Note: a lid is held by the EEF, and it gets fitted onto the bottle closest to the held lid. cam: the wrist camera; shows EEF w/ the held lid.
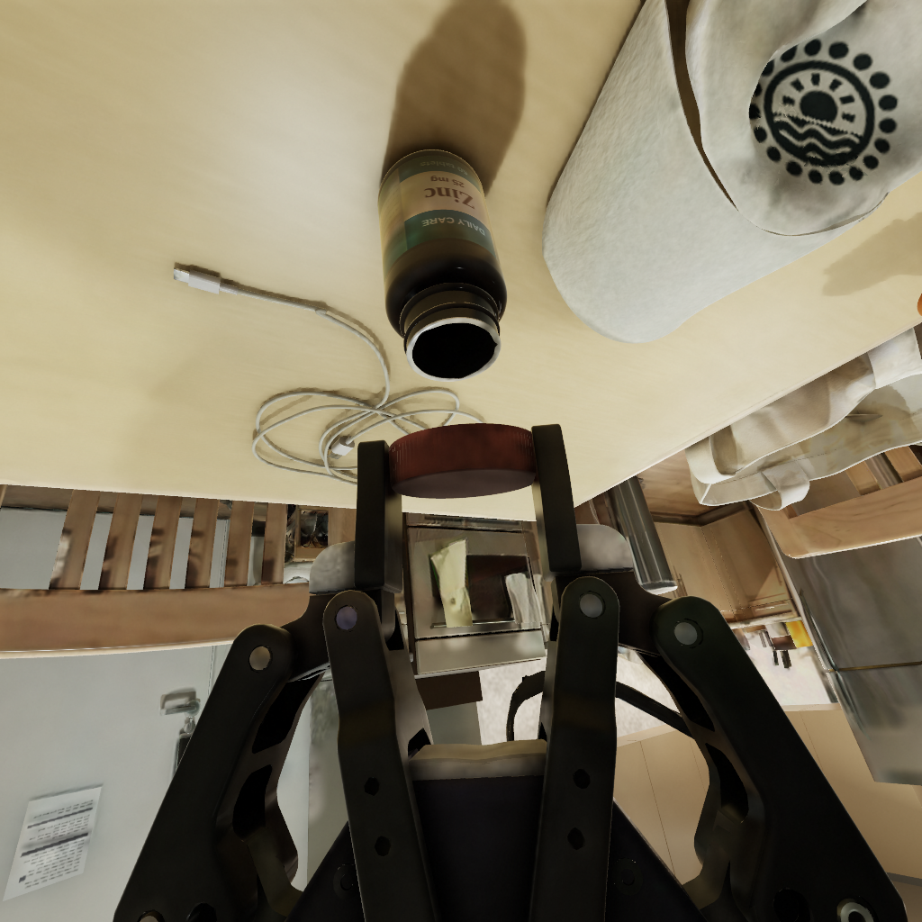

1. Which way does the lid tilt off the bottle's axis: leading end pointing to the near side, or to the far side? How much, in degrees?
near side, 12 degrees
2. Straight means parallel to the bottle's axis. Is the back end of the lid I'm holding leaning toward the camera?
No.
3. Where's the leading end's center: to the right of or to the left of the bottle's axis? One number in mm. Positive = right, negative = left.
-1.7
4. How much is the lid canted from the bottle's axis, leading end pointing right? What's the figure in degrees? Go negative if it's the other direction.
4
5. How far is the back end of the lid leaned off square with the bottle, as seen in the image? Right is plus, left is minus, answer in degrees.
-4°
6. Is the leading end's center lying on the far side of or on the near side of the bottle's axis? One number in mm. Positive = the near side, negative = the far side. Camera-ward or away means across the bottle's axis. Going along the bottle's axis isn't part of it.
20.5
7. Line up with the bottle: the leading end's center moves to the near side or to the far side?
far side
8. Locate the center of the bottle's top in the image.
(454, 353)
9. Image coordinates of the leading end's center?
(463, 447)
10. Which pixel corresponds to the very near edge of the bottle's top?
(449, 319)
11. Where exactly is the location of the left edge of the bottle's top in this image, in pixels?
(406, 360)
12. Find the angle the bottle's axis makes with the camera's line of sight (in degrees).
51 degrees
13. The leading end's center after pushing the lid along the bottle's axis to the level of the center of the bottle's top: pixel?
(443, 313)
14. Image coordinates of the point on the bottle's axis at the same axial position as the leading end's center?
(473, 476)
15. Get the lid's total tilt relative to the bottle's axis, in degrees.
13 degrees
